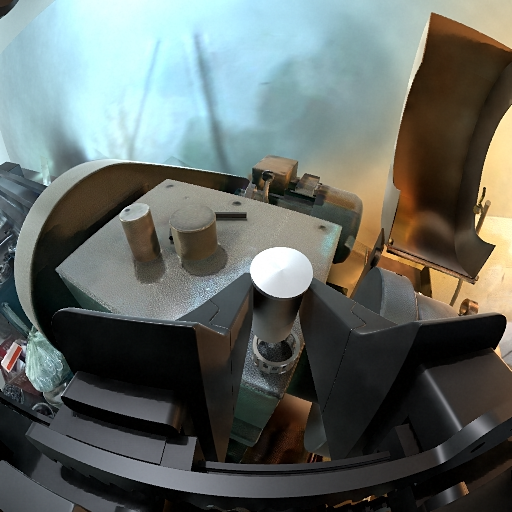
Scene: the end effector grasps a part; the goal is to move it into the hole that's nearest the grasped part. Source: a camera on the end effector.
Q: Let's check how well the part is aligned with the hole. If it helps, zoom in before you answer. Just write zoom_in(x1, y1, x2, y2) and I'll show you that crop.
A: zoom_in(190, 220, 350, 380)
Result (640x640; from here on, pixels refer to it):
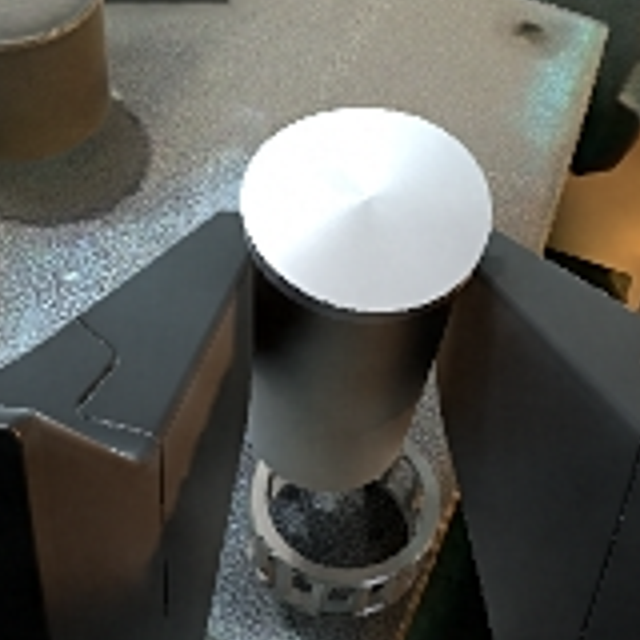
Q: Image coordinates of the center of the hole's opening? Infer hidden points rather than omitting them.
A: (346, 496)
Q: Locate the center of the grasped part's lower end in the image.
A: (326, 419)
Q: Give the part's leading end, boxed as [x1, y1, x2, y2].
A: [246, 349, 406, 494]
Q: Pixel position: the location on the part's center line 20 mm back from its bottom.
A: (341, 342)
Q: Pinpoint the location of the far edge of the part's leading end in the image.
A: (341, 350)
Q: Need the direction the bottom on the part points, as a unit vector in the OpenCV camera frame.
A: [-0.03, 0.64, 0.77]
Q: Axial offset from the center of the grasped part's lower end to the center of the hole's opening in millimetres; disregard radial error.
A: 8.7 mm
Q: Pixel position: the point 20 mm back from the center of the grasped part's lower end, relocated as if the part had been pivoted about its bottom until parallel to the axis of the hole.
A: (343, 326)
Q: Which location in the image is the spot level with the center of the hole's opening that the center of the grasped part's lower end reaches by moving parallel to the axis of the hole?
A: (320, 452)
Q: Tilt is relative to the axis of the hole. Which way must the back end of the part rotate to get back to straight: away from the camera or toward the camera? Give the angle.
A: Away from the camera, 6°
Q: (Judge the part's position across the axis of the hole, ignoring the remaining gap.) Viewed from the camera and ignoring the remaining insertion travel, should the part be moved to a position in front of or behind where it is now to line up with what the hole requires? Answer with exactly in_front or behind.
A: in_front
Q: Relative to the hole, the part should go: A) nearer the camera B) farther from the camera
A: A
